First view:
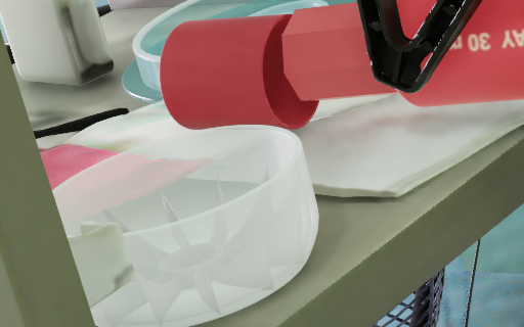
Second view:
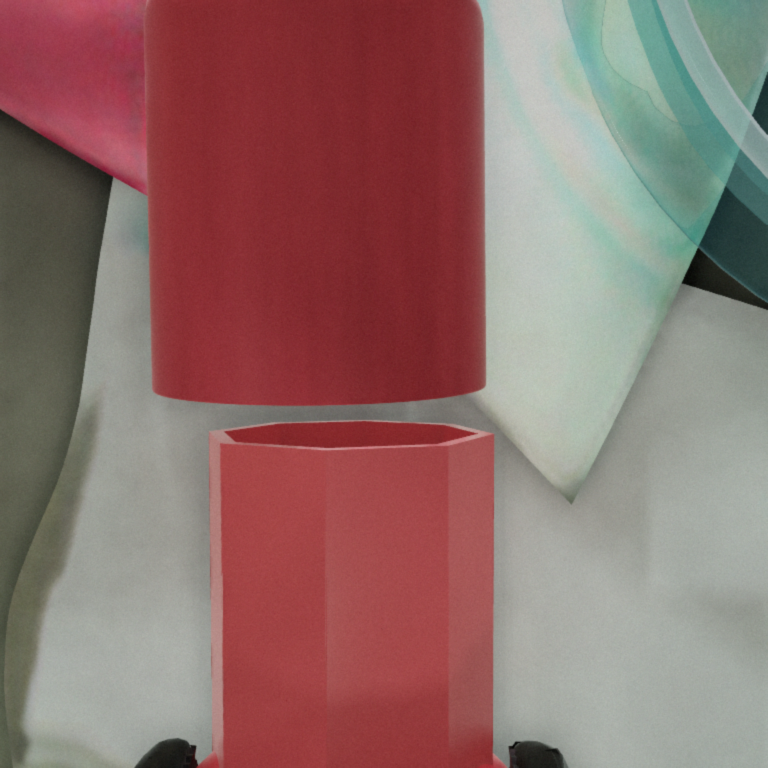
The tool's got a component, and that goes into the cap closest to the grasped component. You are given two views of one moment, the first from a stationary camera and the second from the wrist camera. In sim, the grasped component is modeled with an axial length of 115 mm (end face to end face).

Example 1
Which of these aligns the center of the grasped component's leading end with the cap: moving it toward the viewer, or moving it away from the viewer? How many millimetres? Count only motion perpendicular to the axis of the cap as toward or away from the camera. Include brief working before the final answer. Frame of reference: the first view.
The first view: leading end at [308, 55], cap at [292, 71]
The second view: leading end at [349, 432], cap at [321, 385]
Let g be the gap along the axis, d the offset away from the first view's camera, and s the offset downward in the first view
s ≈ -4.7 mm
In the first view it looks 4.6 mm out along the axis: 0.84 g + 0.54 d = 4.6
In the second view it looks 2.6 mm across the axis (right is positive): 0.98 d - 0.18 s = 2.6
Solving: g = 4.3 mm, d = 1.8 mm
=> Toward, 1.8 mm
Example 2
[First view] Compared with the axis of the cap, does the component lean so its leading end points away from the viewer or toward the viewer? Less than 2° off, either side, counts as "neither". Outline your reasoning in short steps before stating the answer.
If it were straight, the component would be seen about 58° from end-on
It's seen about 57° from end-on
Its tail end leans 58 - 57 = 1° toward the viewer, so its leading end points away from the viewer
=> neither
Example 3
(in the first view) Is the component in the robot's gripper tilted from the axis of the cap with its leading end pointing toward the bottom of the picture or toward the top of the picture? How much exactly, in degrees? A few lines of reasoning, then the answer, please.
Leading end at [308, 55]
50 mm back along its center line: [458, 40]
If it were straight, that would be at [460, 49]
The difference has a component of 8.8 px toward the top of the picture
At about 3.6 px/mm, that's 8.8 / 3.6 = 2.4 mm
Its tail end leans asin(2.4 / 50) = 3° that way, so its leading end points toward the bottom of the picture
=> Down, 3°
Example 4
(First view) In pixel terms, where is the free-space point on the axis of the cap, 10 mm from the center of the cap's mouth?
[322, 70]
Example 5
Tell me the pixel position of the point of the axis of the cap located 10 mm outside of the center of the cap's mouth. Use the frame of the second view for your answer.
[323, 480]
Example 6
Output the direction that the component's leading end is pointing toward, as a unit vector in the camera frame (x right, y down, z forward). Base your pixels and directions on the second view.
[0.00, -1.00, -0.05]
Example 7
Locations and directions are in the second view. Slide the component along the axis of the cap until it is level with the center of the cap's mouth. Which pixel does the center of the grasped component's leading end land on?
[348, 389]
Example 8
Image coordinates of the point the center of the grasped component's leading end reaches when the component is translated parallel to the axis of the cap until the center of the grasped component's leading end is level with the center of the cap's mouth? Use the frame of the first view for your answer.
[295, 55]
